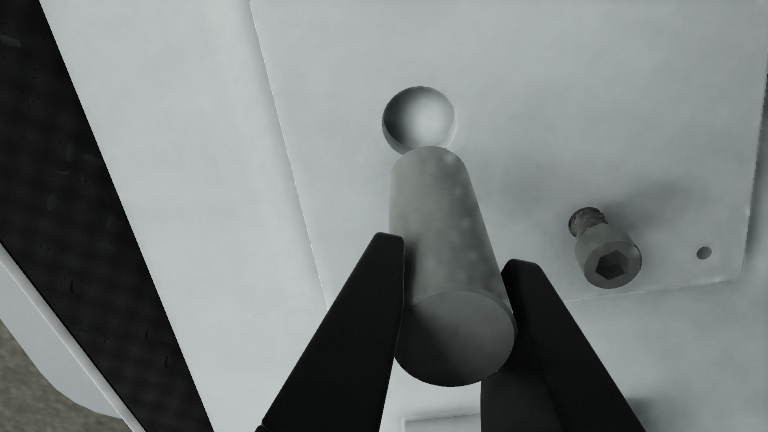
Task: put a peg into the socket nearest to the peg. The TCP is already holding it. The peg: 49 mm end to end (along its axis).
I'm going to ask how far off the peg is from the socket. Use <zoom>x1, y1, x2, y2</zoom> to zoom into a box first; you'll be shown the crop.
<zoom>230, 82, 580, 432</zoom>
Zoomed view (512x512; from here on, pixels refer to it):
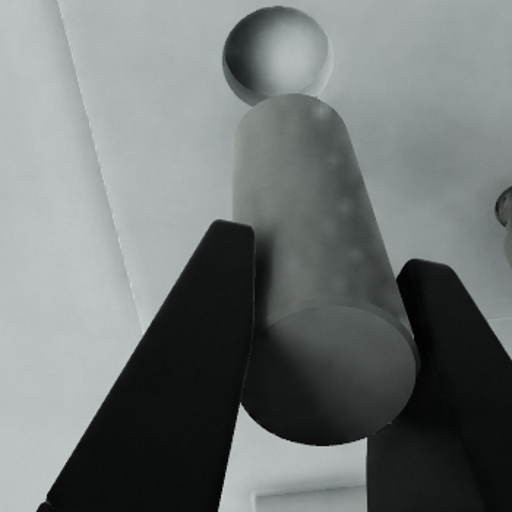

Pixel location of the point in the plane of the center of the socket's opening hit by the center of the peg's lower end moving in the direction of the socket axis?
(283, 88)

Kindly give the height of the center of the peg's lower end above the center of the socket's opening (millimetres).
23

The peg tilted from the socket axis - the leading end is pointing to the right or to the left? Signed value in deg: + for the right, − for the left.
-1

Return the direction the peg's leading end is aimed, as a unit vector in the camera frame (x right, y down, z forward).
[0.00, -0.45, 0.89]

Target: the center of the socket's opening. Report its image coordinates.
(277, 60)

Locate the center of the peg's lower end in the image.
(290, 148)

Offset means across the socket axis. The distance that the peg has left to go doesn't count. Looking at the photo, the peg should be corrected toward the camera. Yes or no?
Yes
